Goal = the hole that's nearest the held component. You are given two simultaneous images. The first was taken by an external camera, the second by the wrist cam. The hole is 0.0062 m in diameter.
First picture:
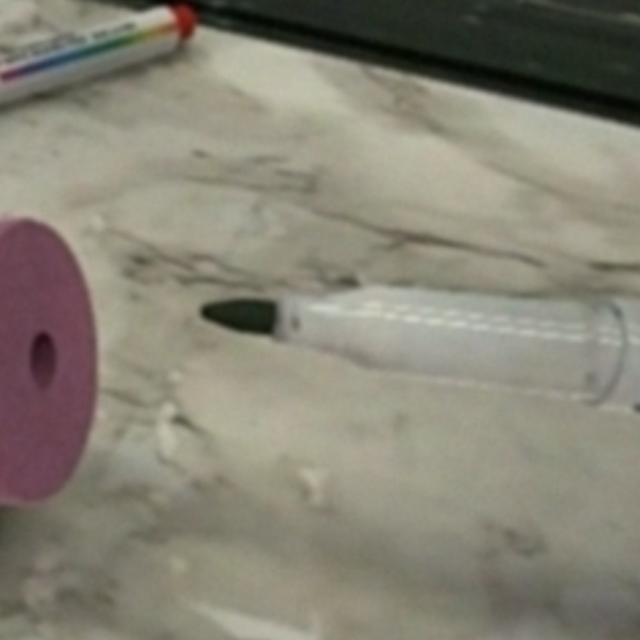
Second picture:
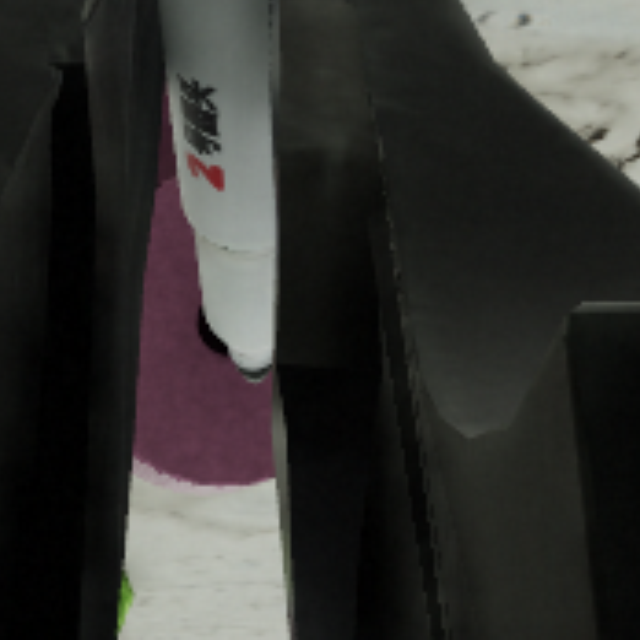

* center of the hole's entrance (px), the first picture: (43, 360)
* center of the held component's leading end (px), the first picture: (199, 310)
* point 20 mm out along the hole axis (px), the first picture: (229, 357)
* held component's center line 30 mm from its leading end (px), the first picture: (524, 345)
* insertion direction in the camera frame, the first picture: [-0.95, 0.02, 0.31]
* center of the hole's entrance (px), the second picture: (228, 321)
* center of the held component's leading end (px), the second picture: (255, 376)
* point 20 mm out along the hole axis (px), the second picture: (252, 297)
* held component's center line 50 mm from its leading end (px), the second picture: (242, 102)
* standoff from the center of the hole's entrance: 18.4 mm
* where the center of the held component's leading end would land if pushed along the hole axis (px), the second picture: (233, 393)
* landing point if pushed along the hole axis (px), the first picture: (20, 317)
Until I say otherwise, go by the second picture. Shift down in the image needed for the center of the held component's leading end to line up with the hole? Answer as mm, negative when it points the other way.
-6.5
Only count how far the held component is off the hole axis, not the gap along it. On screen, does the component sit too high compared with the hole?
No
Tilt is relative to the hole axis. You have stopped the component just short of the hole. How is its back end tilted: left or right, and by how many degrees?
Left, 8°
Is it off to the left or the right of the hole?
right
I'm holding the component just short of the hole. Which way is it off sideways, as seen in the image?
Right.
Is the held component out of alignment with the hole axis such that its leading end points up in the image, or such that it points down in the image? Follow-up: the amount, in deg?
down, 17°
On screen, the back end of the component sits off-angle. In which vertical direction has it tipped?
Up
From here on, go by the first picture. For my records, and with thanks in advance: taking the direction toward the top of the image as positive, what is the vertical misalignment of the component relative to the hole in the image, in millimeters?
+4.5 mm
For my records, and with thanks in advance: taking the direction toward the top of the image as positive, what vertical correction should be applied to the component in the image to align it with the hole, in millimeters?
-4.5 mm
